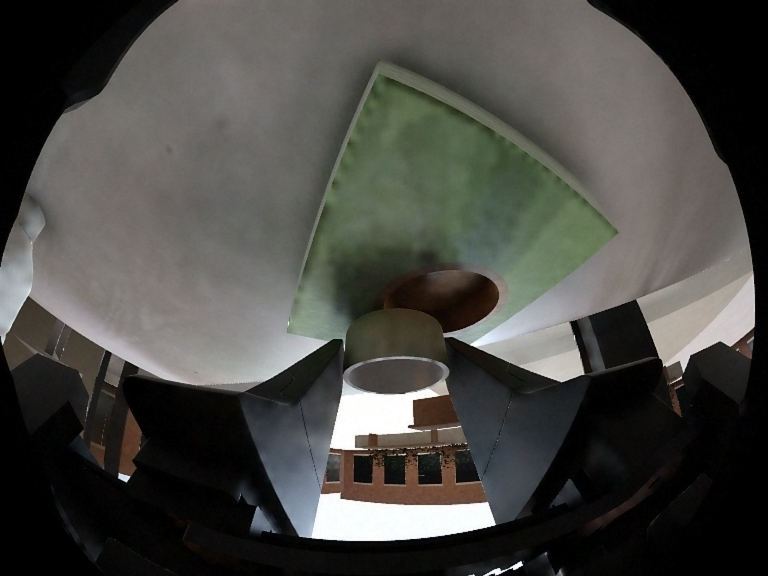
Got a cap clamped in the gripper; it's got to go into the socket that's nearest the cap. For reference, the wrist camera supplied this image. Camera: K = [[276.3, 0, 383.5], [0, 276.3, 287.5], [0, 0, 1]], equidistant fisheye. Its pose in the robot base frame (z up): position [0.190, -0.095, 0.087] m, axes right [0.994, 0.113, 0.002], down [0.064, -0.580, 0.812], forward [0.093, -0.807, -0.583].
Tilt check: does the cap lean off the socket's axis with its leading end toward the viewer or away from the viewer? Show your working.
If it were straight, the cap would be seen about 64° from end-on
It's seen about 60° from end-on
Its rear end leans 64 - 60 = 4° toward the viewer, so its leading end points away from the viewer
=> away

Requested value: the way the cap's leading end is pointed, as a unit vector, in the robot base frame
[-0.01, -0.06, -1.00]

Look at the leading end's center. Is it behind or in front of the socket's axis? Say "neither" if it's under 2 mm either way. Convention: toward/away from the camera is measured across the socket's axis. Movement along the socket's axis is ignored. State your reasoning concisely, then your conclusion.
Leading end at (394, 333), socket at (442, 308)
Gap along the axis ≈ 1.1 mm
Pushed straight in, it lands at (394, 330)
Its miss has a component of 18.6 px away from the viewer
Scale that way ≈ 1.29 px/mm
Offset = 18.6 / 1.29 = 14.4 mm
=> behind

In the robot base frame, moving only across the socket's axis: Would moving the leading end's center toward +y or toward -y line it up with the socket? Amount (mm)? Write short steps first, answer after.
Move to the right ≈ 18.4 mm, along [0.97, 0.25, 0.00]
Move away from the viewer ≈ -14.5 mm, along [0.25, -0.97, 0.00]
y: 18.4 × 0.25 + -14.5 × -0.97 = 18.7 mm
=> +y, 18.7 mm

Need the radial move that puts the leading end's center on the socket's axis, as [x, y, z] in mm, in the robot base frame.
[14.3, 18.6, 0.0]

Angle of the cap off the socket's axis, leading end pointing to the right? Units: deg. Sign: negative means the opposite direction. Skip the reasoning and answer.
-1

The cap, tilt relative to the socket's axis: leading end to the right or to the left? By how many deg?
left, 1°

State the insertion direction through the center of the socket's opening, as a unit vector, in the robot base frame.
[0.00, 0.00, -1.00]

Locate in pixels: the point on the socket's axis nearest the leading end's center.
(442, 310)
